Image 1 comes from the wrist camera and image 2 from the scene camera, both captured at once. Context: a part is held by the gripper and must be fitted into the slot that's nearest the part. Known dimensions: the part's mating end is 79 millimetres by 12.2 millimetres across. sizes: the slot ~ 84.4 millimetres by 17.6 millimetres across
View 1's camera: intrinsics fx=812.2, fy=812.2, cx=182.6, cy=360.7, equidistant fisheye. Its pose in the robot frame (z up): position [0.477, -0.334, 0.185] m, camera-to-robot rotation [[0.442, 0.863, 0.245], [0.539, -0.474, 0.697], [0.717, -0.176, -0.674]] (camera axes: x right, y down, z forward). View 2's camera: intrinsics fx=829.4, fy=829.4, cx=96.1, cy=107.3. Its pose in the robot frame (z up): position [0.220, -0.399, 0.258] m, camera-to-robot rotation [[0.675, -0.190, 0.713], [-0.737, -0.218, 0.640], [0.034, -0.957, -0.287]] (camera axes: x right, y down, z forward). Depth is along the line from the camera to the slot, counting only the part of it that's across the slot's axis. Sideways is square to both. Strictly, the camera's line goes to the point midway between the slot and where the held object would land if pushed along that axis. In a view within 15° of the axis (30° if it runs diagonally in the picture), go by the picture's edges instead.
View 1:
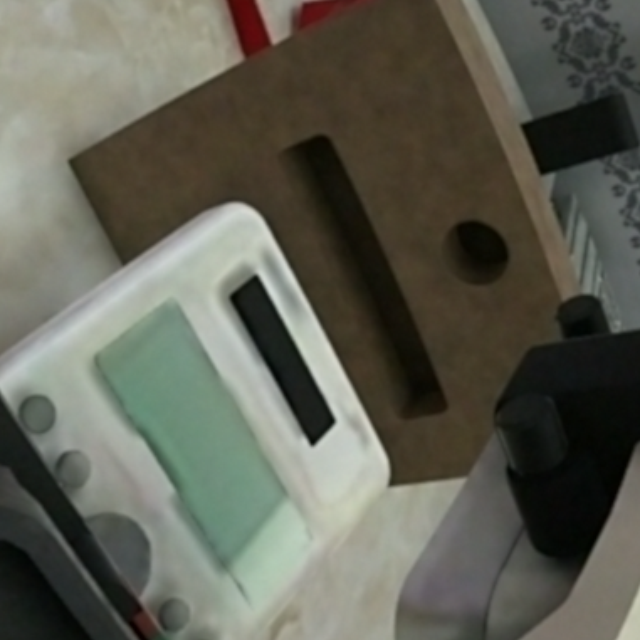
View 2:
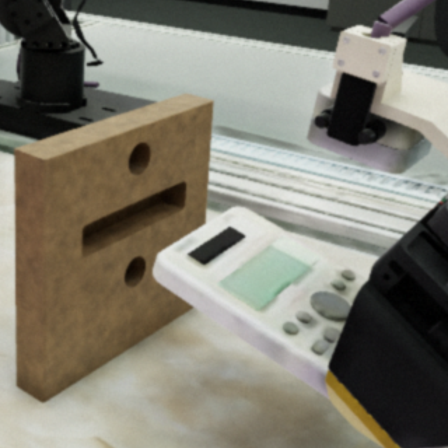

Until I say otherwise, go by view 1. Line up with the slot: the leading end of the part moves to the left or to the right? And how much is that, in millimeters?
left, 0.4 mm
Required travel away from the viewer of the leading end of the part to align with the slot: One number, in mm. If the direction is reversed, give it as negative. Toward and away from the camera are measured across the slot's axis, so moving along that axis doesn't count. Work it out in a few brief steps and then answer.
View 1: leading end at (315, 344), slot at (367, 284)
View 2: leading end at (194, 236), slot at (137, 216)
Let g be the gap along the axis, d the offset away from view 1's camera, and s the offset to the right in view 1
s ≈ 0.4 mm
In view 1 it looks 18.3 mm out along the axis: 0.54 g + 0.84 d = 18.3
In view 2 it looks 29.7 mm out along the axis: 0.82 g + 0.48 d + 0.3 s = 29.7
Solving: g = 37.4 mm, d = -2.3 mm
=> 2.3
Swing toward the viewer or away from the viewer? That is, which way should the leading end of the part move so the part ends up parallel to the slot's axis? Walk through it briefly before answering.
If it were straight, the part would be seen about 38° from end-on
It's seen about 52° from end-on
Its tail end leans 52 - 38 = 14° away from the viewer, so its leading end points toward the viewer
=> away
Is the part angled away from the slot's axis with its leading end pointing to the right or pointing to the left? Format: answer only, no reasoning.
right
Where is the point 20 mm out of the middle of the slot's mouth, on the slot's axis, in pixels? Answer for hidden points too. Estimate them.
(338, 316)
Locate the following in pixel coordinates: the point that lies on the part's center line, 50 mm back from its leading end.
(169, 480)
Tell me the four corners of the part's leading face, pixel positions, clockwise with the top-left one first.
(225, 213), (258, 201), (396, 467), (361, 466)
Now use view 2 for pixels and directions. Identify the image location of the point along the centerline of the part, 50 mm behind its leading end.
(281, 290)
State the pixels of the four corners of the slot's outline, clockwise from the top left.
(82, 226), (186, 179), (184, 208), (81, 259)
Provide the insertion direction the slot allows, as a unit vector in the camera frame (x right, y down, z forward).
[-0.74, -0.22, 0.64]
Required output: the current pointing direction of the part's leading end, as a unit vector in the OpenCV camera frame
[-0.75, -0.43, 0.51]
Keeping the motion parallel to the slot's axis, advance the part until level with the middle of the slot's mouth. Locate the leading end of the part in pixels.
(136, 213)
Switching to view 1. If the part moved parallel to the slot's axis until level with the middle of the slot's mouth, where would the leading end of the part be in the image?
(372, 280)
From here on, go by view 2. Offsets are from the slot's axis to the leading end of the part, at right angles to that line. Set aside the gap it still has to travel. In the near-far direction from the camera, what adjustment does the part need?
Move it farther from the camera.
